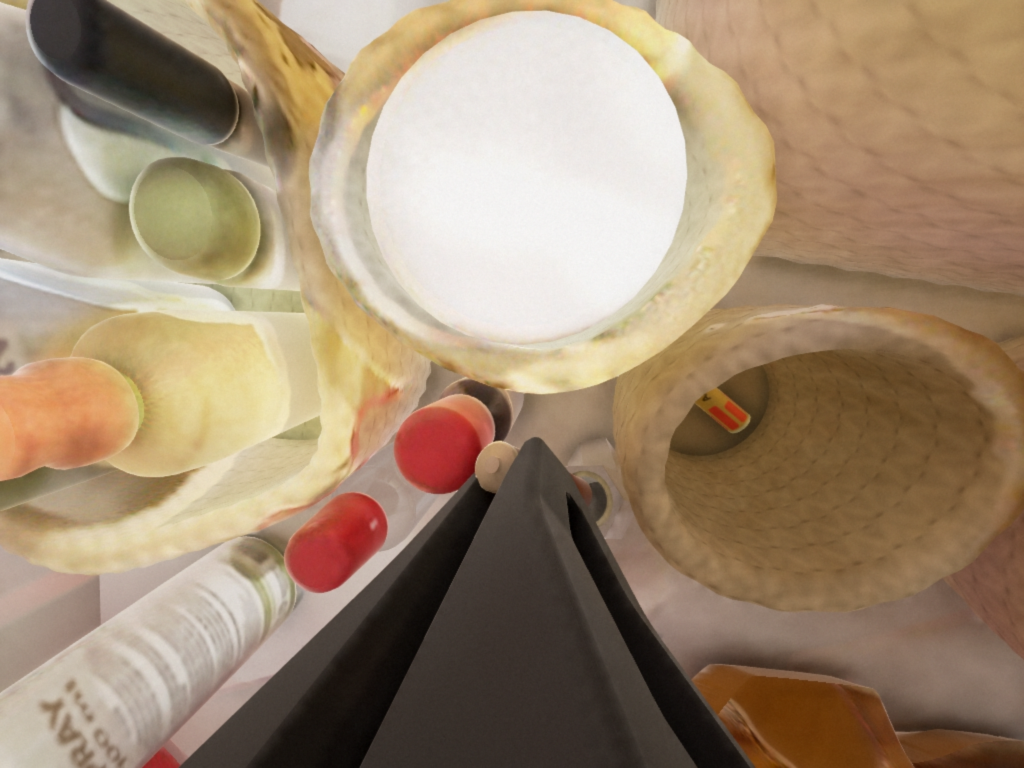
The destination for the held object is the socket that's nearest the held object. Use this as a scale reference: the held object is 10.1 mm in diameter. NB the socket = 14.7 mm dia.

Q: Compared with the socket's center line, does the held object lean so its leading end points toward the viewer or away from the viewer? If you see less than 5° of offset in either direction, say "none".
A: none
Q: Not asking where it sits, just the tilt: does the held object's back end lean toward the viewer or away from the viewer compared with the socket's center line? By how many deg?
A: Away, 1°
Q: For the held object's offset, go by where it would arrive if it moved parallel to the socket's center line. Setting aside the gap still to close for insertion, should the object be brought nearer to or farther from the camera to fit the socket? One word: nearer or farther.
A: farther
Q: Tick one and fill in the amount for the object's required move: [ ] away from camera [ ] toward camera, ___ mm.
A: Away from camera, 1.7 mm
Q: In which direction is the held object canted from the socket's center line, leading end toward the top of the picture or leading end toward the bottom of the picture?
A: Down
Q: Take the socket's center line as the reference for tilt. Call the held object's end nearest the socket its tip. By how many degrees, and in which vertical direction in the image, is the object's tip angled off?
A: 2° down
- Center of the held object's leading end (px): [575, 495]
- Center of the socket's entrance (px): [584, 500]
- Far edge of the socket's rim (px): [562, 494]
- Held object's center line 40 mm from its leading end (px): [503, 469]
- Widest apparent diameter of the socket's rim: 49 px
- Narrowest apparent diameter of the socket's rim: 45 px
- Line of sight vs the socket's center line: 21°
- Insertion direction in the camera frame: [0.50, 0.33, 0.80]
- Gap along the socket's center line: 11.7 mm
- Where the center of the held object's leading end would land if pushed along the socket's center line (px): [589, 499]
